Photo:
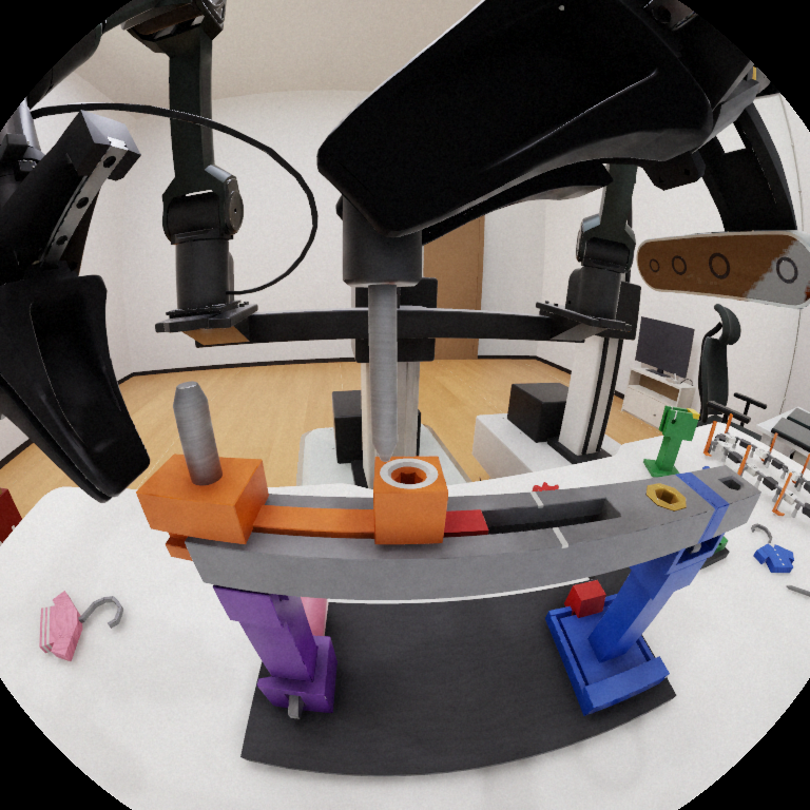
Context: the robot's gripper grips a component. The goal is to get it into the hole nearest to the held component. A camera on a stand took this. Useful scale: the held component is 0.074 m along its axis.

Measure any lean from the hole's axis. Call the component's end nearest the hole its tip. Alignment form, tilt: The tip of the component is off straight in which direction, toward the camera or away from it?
The tip is off straight by 3.9° toward the camera.
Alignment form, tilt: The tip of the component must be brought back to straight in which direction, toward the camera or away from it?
The tip must be brought back 3.9° away from the camera.
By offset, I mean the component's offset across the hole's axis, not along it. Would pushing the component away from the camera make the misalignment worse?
No
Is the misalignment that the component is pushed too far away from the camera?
No
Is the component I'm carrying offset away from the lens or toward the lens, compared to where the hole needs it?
It's offset toward the lens.
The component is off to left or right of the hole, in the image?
Left
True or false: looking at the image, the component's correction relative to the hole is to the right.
True
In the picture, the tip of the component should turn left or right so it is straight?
left
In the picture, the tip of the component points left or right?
right
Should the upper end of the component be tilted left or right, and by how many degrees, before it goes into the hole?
Right, 1.6 degrees
